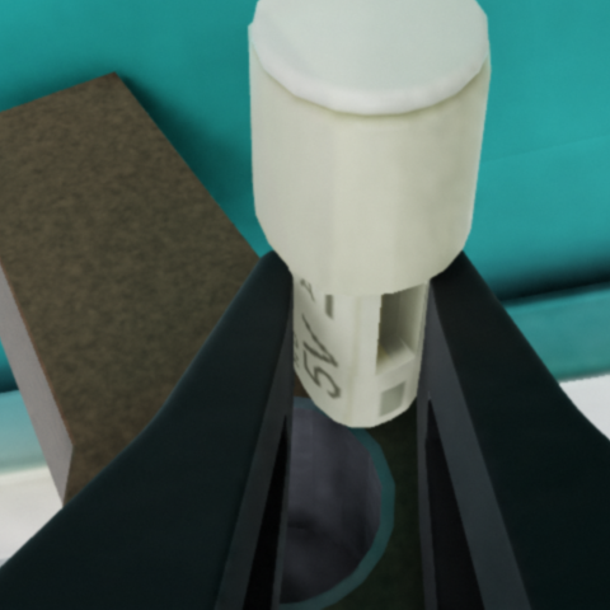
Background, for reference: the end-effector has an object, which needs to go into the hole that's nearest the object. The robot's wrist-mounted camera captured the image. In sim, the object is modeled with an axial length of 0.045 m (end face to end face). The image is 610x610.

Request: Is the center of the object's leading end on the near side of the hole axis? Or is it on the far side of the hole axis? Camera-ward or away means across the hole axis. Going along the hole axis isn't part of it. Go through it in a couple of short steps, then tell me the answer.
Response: Leading end at (354, 367), hole at (277, 499)
Gap along the axis ≈ 21.7 mm
Pushed straight in, it lands at (349, 487)
Its miss has a component of 10.9 px to the far side
Scale that way ≈ 8.58 px/mm
Offset = 10.9 / 8.58 = 1.3 mm
Answer: far side
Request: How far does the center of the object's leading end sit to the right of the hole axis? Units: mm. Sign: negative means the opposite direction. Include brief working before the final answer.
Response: Leading end at (354, 367), hole at (277, 499)
Gap along the axis ≈ 21.7 mm
Pushed straight in, it lands at (349, 487)
Its miss has a component of 71.3 px right
Scale that way ≈ 8.98 px/mm
Offset = 71.3 / 8.98 = 7.9 mm
Answer: 7.9
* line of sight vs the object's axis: 36 degrees
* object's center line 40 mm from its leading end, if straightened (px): (366, 61)
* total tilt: 0 degrees
